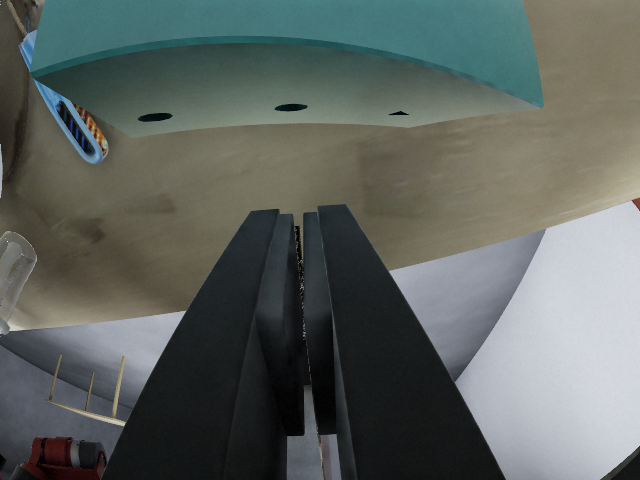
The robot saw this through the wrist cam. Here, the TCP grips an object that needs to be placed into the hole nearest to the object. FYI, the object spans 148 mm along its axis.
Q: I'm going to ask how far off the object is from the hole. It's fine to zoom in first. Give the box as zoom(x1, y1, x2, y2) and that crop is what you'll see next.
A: zoom(180, 70, 420, 310)
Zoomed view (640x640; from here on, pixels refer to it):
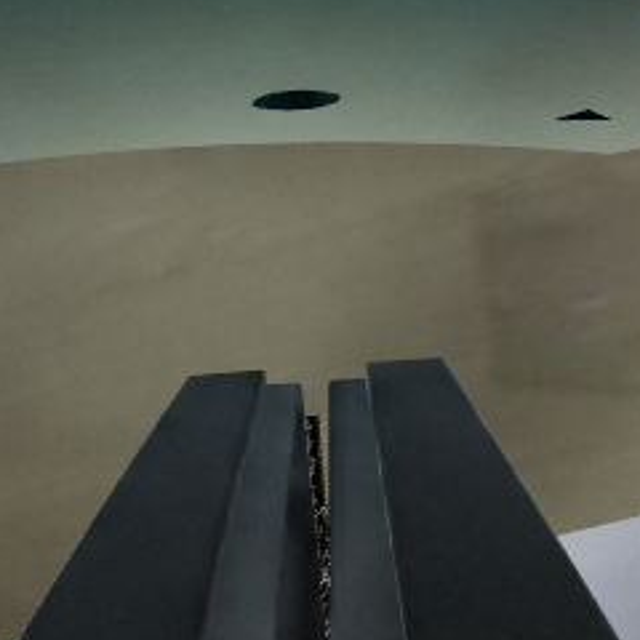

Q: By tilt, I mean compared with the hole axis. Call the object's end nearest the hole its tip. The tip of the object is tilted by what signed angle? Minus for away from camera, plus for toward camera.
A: +5°

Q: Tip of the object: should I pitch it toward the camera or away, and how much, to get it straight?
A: Away, 5°
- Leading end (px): [312, 414]
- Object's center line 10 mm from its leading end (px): [322, 523]
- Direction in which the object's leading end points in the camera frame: [-0.06, -0.94, -0.32]
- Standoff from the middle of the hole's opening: 26.3 mm
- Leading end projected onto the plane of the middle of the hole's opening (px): [291, 101]
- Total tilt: 5 degrees
